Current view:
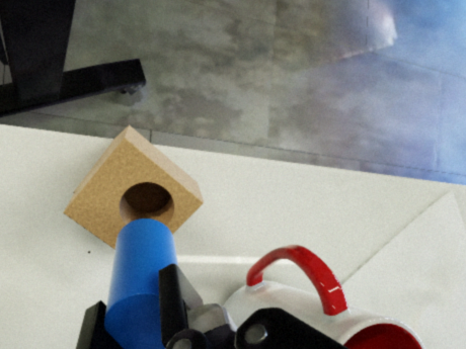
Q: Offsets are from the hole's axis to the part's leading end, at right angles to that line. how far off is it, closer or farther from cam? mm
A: farther, 8.9 mm
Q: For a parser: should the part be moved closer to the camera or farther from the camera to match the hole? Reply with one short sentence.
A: It should be moved closer to the camera.
